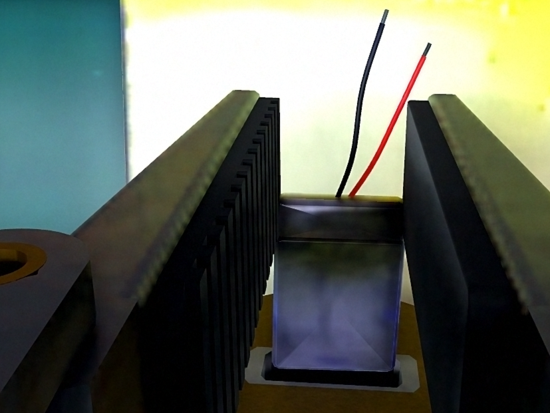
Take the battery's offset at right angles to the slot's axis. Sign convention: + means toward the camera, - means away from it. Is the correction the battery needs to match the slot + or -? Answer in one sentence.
The correction is -.
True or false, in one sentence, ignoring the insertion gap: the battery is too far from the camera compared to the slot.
False, it is not too far from the camera.
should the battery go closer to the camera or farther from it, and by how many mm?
farther from the camera, 1.5 mm
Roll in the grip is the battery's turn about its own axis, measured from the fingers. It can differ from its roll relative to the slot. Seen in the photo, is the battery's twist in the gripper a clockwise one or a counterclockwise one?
It's a counterclockwise twist.
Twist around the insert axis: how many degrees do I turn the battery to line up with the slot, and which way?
2.4°, clockwise
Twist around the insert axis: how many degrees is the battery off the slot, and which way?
2.4°, counterclockwise
